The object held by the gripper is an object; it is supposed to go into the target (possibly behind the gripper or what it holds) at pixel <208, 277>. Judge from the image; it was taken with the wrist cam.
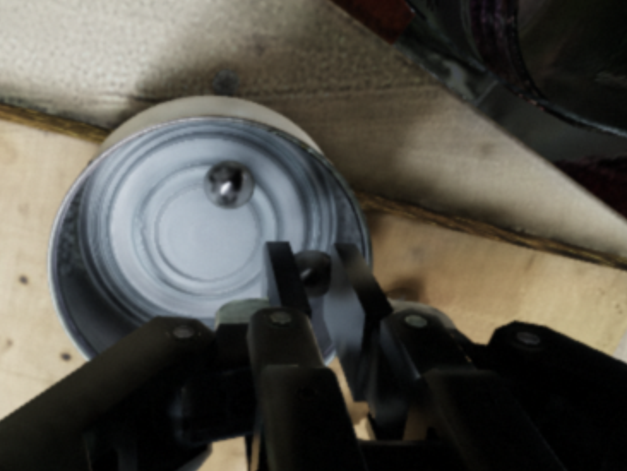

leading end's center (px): x=308, y=272
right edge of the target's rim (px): x=368, y=250
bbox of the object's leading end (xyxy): [279, 248, 336, 294]
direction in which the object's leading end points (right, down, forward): [0.03, -0.58, 0.81]
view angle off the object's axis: 38°
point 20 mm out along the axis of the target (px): x=209, y=314
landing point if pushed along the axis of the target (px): x=304, y=263
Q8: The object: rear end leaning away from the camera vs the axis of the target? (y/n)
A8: yes
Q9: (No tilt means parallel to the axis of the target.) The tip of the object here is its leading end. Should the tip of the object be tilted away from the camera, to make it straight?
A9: Yes
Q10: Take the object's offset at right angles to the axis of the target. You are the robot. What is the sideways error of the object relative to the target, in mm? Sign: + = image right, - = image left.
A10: +25 mm
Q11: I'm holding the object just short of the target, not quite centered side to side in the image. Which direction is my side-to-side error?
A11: Rightward.
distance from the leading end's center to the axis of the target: 25 mm
